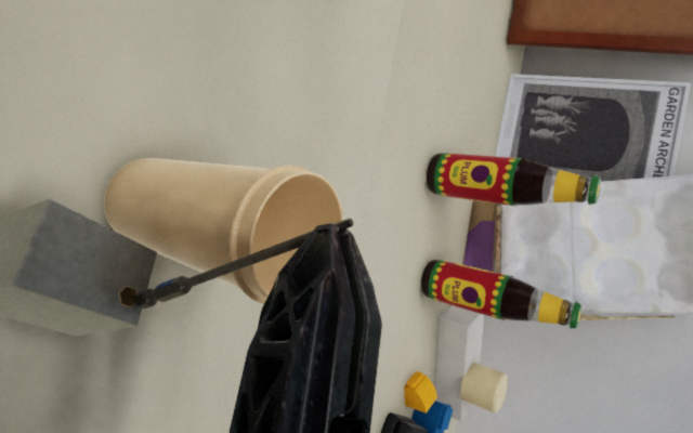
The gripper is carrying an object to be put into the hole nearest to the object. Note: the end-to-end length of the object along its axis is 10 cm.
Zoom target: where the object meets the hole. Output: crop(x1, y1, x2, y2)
crop(90, 240, 200, 350)
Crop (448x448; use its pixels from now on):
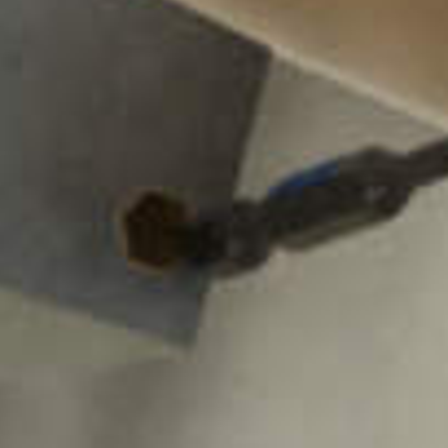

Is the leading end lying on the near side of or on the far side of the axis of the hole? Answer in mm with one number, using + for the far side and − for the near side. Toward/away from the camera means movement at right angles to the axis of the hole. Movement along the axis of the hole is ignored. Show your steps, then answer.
Leading end at [208, 248], hole at [157, 230]
Gap along the axis ≈ 1.6 mm
Pushed straight in, it lands at [197, 250]
Its miss has a component of 36.3 px to the far side
Scale that way ≈ 8.99 px/mm
Offset = 36.3 / 8.99 = 4.0 mm
Final answer: 4.0

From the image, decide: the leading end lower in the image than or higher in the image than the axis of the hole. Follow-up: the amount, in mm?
Lower, 2.6 mm

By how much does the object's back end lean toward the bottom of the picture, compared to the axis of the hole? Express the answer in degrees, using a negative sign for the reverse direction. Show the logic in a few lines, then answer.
Leading end at [208, 248]
30 mm back along its center line: [418, 168]
If it were straight, that would be at [432, 203]
The difference has a component of 37.1 px toward the top of the picture
At about 11.05 px/mm, that's 37.1 / 11.05 = 3.4 mm
Its back end leans asin(3.4 / 30) = 7° that way, so its leading end points toward the bottom of the picture
Final answer: -7

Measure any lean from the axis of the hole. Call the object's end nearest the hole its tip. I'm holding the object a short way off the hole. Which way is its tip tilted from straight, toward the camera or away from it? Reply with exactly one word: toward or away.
away

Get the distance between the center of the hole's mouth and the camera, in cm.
19.6 cm

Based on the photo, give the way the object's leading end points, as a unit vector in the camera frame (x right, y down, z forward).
[-0.84, 0.32, 0.43]

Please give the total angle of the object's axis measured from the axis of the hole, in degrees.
7°
